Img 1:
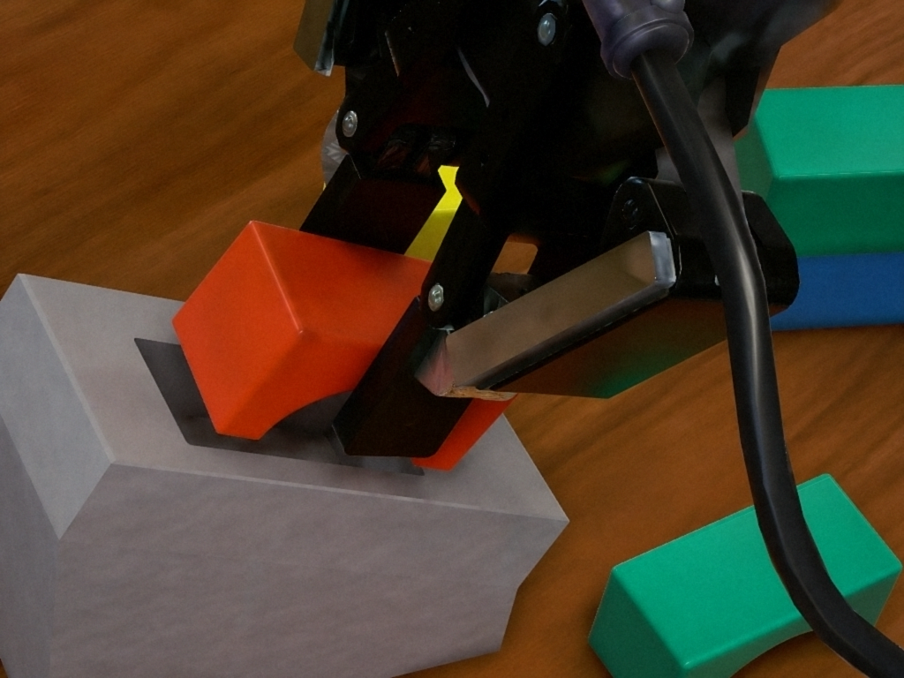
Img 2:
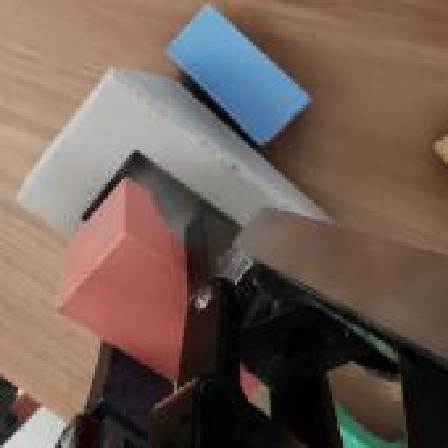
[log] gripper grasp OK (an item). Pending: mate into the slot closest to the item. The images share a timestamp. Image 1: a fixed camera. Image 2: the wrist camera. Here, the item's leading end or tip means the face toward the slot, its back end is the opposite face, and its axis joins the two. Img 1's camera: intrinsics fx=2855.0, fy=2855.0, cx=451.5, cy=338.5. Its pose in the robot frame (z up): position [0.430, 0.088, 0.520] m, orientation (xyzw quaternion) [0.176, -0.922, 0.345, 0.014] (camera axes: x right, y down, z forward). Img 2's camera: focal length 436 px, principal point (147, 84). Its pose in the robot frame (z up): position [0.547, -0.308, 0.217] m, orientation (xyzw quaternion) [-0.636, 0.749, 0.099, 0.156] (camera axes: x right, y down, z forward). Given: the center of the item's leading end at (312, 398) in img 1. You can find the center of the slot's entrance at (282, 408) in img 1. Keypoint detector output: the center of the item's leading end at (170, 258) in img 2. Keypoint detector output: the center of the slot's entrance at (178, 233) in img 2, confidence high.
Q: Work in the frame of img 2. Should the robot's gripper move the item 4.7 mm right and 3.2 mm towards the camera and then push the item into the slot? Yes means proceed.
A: No. Tilt the item's back end 3.6° right and 4.1° towards the camera, pivoting on its leading end. Then make that move, and guide it straight in.
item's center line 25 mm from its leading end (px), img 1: (383, 315)
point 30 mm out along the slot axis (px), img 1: (359, 298)
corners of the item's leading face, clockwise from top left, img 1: (167, 320), (399, 365), (450, 474), (214, 435)
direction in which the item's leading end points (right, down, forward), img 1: [-0.58, 0.65, 0.49]
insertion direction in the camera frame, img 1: [-0.53, 0.72, 0.45]
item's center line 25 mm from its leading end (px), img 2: (178, 318)
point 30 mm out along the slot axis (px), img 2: (195, 289)
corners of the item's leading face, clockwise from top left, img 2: (125, 174), (268, 275), (210, 333), (68, 240)
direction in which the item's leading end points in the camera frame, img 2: [-0.04, -0.26, 0.96]
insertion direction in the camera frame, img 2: [-0.08, -0.18, 0.98]
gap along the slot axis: 8.0 mm
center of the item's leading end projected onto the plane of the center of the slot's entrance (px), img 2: (167, 245)
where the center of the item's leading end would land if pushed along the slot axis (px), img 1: (291, 427)
